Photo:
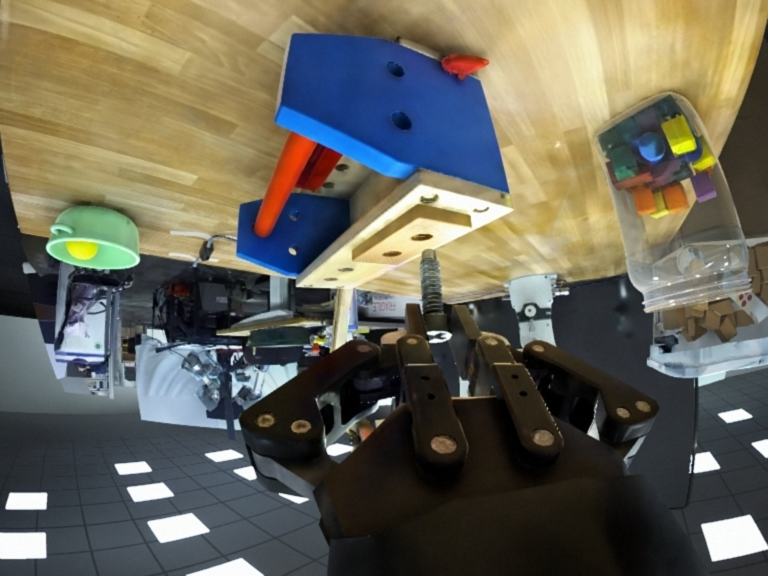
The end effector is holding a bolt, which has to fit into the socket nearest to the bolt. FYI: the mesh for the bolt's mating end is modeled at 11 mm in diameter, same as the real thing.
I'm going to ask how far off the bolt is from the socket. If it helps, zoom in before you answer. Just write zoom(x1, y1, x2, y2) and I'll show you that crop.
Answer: zoom(340, 180, 480, 320)
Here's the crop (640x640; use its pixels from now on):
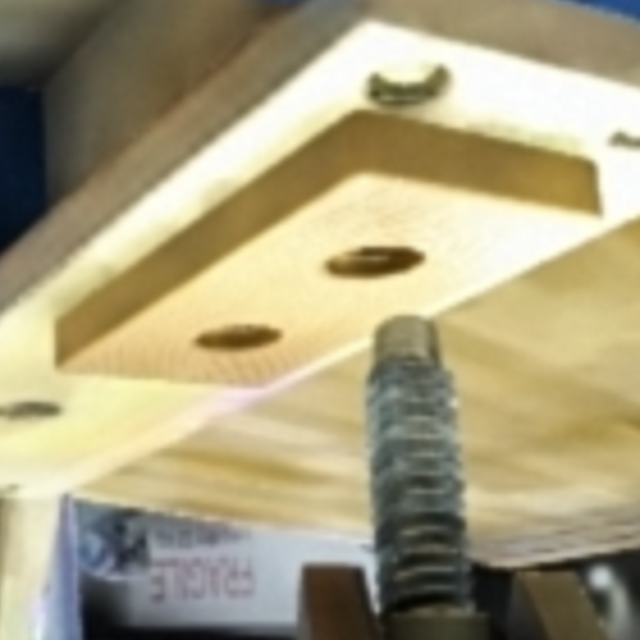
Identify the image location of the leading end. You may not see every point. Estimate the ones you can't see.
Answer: (405, 329)
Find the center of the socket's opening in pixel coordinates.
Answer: (375, 263)
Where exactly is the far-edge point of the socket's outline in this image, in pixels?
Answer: (377, 279)
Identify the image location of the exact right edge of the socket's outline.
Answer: (426, 258)
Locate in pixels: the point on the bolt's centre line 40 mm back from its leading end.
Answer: (426, 628)
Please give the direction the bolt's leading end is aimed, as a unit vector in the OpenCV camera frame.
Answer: [0.00, -0.90, 0.44]
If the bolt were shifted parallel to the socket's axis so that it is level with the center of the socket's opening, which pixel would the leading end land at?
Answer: (395, 236)
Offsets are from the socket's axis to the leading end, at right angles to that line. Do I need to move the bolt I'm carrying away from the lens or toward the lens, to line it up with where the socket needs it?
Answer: I need to move it away from the lens.
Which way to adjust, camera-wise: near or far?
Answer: Far.
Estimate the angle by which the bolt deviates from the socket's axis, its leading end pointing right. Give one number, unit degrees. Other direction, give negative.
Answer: 1
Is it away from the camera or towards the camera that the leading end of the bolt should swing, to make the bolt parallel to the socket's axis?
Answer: Towards
